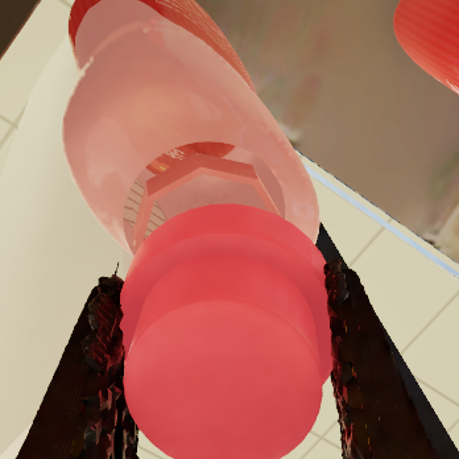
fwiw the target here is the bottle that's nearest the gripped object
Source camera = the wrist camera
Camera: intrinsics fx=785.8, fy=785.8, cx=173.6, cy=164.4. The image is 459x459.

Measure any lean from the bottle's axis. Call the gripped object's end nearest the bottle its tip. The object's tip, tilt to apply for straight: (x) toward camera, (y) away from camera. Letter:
x
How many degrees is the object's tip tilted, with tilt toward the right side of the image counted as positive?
9°
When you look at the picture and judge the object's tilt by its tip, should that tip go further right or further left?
The tip should go further left.
